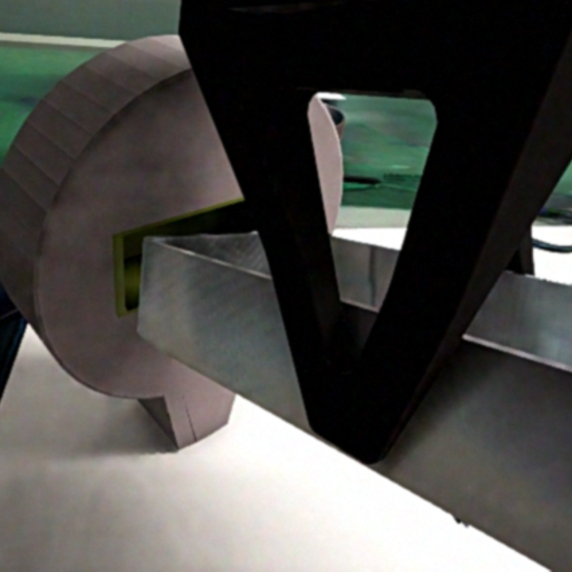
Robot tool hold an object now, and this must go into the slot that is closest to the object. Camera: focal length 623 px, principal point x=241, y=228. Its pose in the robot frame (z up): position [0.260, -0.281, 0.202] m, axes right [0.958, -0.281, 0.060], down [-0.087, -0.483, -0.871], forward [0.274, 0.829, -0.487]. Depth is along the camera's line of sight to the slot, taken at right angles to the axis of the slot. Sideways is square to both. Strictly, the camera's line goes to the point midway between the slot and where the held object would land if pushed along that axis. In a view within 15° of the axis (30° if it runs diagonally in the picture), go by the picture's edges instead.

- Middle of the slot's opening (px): x=213, y=245
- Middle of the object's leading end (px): x=227, y=276
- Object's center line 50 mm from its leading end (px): x=359, y=322
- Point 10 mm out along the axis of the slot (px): x=231, y=258
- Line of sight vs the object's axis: 42°
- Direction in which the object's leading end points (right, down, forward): [-0.65, -0.16, 0.75]
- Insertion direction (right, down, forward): [-0.61, -0.42, 0.67]
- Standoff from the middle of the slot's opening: 23 mm
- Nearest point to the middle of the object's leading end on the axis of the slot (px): x=257, y=277
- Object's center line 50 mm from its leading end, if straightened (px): x=349, y=372
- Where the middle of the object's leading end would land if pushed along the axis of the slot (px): x=184, y=242

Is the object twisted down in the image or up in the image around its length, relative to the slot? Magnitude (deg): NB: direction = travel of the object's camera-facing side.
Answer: Up, 14°

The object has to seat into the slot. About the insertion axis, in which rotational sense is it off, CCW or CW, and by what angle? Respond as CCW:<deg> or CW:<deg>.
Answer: CW:14

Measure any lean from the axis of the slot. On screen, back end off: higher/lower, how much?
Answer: Higher, 13°

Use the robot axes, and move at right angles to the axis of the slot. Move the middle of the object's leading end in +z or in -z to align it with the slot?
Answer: -z

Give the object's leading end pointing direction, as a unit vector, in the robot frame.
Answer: [-0.40, 0.88, -0.26]

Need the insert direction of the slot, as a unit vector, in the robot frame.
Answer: [-0.37, 0.93, 0.00]

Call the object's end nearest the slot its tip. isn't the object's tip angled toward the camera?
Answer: no

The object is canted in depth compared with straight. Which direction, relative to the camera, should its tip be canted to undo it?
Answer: Toward the camera

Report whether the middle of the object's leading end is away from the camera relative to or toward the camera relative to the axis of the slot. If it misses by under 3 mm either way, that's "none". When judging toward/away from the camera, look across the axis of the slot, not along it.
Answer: Toward

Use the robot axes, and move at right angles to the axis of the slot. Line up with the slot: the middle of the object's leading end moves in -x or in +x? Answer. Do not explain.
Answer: +x
